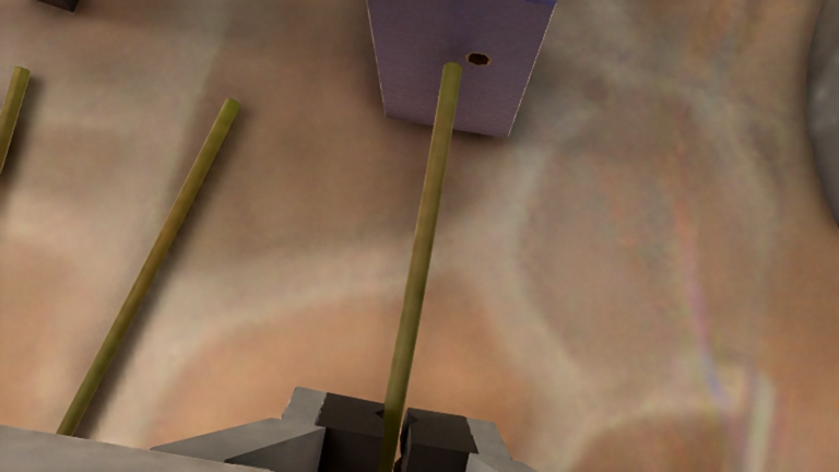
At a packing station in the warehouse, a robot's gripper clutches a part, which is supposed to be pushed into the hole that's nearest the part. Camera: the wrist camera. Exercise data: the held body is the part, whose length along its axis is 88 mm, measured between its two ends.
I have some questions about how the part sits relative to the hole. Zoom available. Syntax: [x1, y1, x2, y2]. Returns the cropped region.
[370, 0, 550, 180]
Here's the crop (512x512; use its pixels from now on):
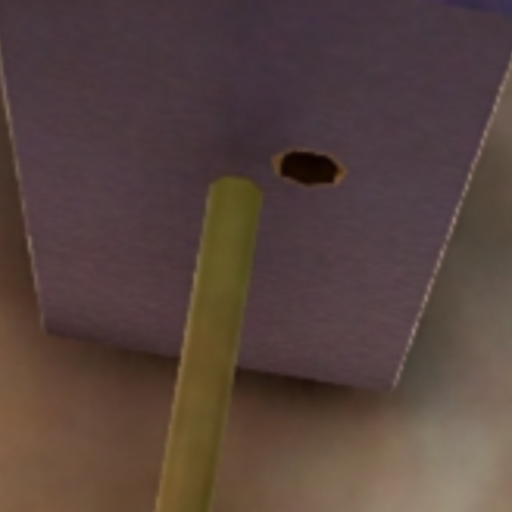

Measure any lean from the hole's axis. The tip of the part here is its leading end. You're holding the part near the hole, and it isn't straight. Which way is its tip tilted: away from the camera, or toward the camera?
away

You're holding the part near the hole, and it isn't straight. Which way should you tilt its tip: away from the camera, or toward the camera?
toward

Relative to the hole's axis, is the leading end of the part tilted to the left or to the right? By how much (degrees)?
Left, 1°

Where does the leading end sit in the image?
(236, 190)

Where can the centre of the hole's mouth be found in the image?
(308, 168)

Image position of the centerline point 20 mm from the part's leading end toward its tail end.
(191, 443)

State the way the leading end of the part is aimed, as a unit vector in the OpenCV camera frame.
[0.17, -0.94, 0.29]

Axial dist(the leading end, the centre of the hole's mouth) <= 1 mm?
No

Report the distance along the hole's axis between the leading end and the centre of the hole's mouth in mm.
2.9 mm

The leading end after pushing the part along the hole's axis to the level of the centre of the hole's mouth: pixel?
(243, 153)
